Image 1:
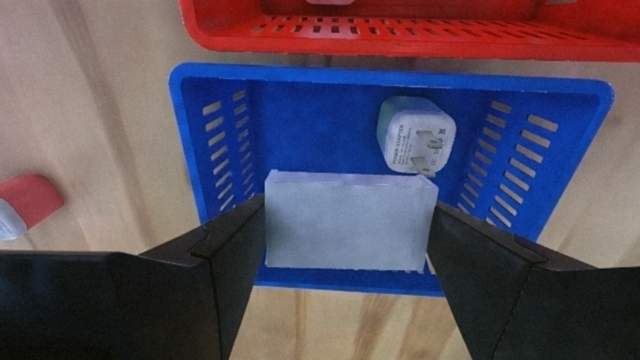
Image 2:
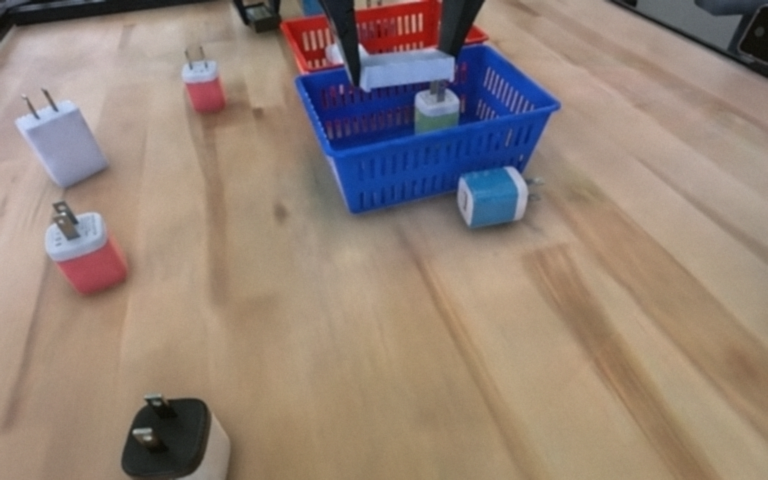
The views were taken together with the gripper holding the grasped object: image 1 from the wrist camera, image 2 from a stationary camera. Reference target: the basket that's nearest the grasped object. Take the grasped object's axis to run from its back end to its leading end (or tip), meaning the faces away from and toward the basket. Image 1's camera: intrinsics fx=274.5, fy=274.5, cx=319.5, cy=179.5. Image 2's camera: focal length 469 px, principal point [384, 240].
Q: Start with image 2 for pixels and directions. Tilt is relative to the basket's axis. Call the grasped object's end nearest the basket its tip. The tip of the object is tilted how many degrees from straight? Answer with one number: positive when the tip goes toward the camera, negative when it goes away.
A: +11.7°

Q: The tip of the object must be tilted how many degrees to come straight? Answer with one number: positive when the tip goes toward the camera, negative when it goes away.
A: -11.7°

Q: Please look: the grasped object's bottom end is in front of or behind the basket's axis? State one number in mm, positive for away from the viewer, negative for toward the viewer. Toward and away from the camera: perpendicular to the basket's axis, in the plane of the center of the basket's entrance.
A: -1.4

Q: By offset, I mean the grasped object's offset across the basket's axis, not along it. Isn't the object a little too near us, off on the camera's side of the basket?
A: Yes
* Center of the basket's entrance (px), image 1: [369, 207]
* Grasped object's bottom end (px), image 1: [344, 211]
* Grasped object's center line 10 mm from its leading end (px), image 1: [347, 223]
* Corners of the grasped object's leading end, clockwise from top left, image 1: [271, 169], [423, 174], [410, 249], [272, 245]
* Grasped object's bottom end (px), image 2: [402, 80]
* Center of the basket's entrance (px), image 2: [419, 90]
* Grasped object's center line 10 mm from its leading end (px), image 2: [402, 65]
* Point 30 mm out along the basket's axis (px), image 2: [420, 44]
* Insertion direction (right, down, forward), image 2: [0.04, 0.72, 0.70]
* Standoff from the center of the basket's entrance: 7.3 mm
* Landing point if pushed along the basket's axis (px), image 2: [402, 91]
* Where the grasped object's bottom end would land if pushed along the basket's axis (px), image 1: [344, 201]
